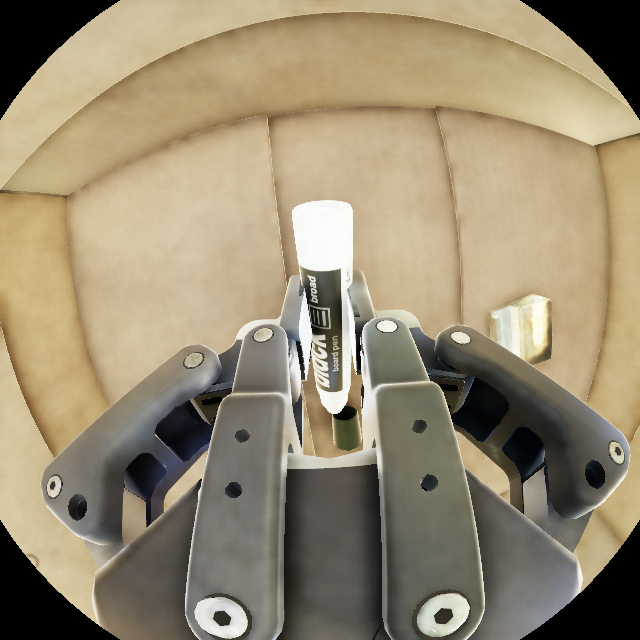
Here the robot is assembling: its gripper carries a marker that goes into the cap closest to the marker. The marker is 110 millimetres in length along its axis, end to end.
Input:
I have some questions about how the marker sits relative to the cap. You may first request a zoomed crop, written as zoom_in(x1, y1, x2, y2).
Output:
zoom_in(290, 330, 420, 460)
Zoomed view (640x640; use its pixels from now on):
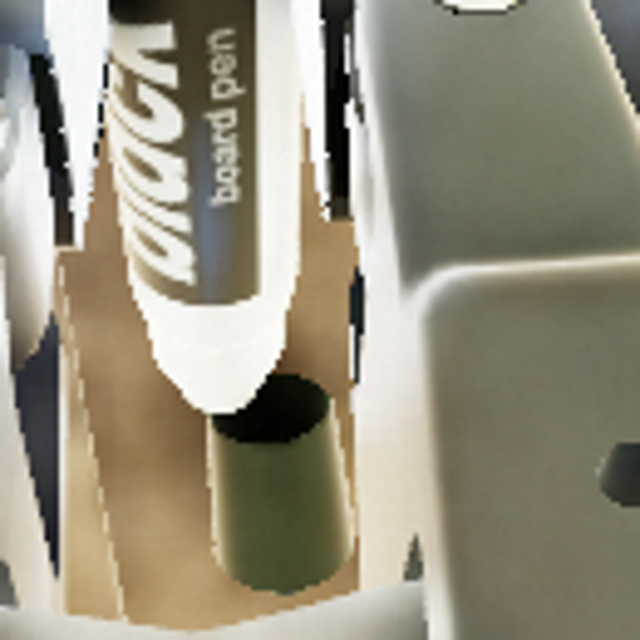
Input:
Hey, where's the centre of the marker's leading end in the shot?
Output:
(219, 384)
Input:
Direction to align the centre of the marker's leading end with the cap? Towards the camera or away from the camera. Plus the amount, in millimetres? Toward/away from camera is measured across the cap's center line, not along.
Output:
Away, 3.1 mm
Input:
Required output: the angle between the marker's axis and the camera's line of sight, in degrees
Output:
31°
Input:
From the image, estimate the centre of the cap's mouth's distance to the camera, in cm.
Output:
15.8 cm
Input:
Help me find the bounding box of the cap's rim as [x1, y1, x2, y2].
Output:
[209, 375, 330, 445]
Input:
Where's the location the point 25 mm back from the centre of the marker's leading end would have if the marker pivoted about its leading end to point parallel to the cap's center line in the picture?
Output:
(194, 195)
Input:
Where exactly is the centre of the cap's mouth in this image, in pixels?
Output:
(269, 409)
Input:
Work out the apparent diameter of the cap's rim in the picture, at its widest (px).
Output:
121 px
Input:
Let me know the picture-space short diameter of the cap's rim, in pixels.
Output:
68 px
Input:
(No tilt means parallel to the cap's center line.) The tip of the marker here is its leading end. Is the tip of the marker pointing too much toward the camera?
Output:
No
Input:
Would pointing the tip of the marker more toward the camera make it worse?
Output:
No
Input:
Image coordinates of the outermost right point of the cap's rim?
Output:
(329, 401)
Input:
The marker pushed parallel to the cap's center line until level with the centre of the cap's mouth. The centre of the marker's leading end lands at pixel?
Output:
(226, 429)
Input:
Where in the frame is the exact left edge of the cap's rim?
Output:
(209, 417)
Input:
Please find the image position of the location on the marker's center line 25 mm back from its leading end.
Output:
(212, 257)
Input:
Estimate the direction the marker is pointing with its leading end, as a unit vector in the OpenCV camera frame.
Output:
[0.07, 0.77, 0.63]
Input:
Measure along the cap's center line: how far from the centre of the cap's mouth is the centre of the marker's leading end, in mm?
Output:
6.7 mm
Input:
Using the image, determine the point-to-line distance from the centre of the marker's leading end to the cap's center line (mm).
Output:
6.3 mm
